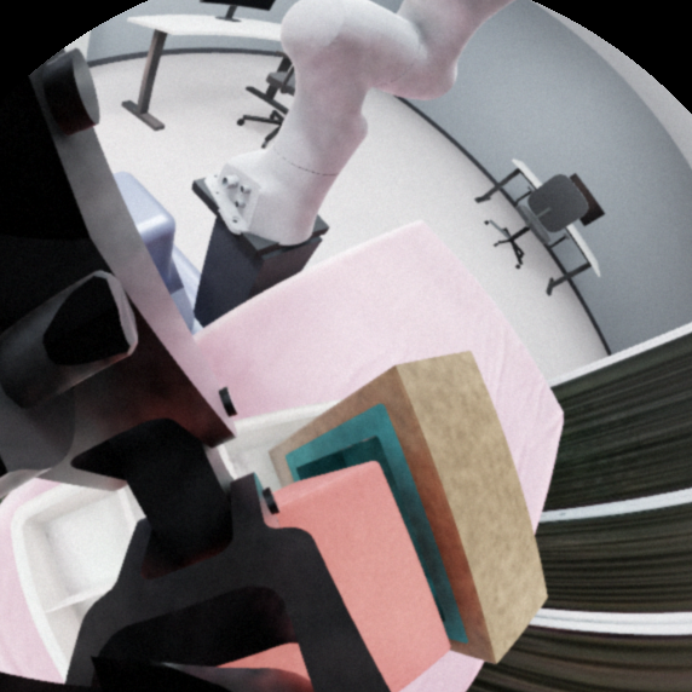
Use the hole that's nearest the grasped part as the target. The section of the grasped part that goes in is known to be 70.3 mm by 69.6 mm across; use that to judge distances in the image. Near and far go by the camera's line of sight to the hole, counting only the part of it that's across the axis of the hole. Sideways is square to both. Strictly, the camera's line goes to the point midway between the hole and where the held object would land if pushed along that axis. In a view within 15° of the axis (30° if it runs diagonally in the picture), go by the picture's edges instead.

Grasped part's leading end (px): (365, 553)
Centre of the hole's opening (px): (358, 535)
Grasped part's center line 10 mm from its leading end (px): (344, 566)
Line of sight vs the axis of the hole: 62.6 deg
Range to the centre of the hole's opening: 13.9 cm
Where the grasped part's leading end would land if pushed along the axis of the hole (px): (376, 547)
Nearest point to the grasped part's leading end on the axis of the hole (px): (347, 541)
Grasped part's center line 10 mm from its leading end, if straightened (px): (344, 565)
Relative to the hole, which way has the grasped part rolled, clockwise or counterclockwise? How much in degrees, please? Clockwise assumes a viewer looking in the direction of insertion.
Clockwise, 0.2 deg
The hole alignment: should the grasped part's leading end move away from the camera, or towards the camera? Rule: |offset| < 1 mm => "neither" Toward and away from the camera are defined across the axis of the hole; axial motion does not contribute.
Away
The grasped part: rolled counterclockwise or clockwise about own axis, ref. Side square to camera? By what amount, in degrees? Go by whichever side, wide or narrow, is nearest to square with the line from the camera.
Clockwise, 20.3 deg
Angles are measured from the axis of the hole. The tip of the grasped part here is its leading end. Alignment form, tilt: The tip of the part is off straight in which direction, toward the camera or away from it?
The tip is off straight by 4.1° toward the camera.
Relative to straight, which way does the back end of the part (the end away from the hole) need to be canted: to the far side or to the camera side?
Camera side
